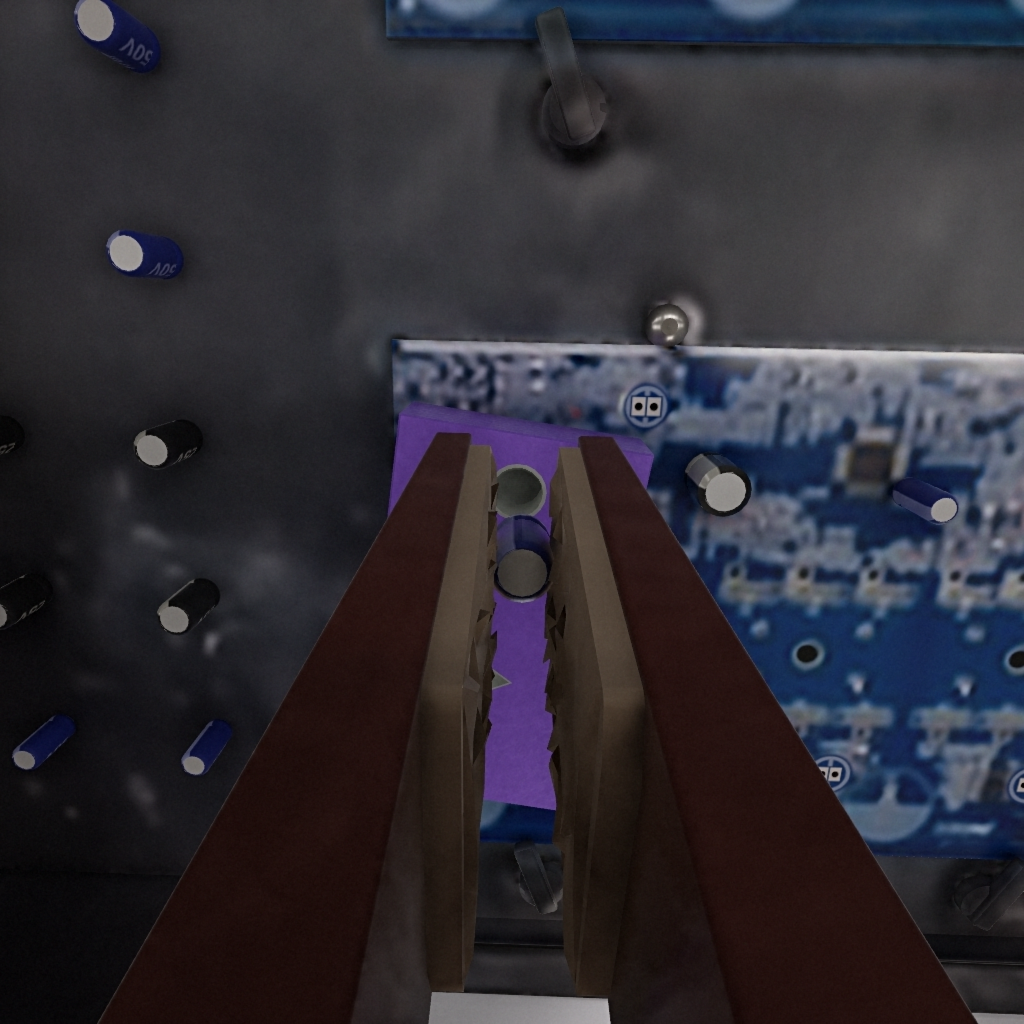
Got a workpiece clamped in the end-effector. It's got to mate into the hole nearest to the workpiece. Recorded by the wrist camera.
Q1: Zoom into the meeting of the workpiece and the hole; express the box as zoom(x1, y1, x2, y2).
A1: zoom(440, 390, 640, 590)
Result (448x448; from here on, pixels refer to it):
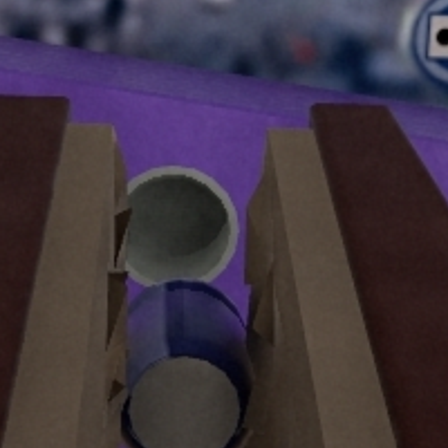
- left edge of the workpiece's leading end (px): (117, 337)

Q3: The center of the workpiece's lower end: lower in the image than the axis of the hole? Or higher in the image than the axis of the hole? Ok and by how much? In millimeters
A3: higher, 1.7 mm

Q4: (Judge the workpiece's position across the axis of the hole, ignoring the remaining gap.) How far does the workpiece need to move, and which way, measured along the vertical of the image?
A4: 1.7 mm toward the bottom
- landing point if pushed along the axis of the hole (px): (186, 205)
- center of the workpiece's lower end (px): (181, 337)
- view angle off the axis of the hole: 15°

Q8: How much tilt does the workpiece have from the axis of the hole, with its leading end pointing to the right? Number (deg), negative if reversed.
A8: -1
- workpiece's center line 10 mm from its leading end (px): (184, 403)
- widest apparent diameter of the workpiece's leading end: 130 px
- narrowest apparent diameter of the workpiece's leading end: 123 px
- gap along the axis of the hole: 26.4 mm
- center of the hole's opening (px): (173, 230)

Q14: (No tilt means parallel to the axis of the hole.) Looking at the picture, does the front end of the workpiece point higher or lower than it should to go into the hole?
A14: lower

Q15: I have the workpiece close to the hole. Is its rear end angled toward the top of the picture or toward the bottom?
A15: Top
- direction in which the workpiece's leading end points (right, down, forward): [0.00, -0.24, 0.97]

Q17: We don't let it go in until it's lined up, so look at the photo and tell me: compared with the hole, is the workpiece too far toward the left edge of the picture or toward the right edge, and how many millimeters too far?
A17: Toward the right edge, 0.9 mm

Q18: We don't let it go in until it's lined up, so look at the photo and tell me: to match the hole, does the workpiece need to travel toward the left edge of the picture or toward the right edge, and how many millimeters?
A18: Toward the left edge, 0.9 mm
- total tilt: 3°
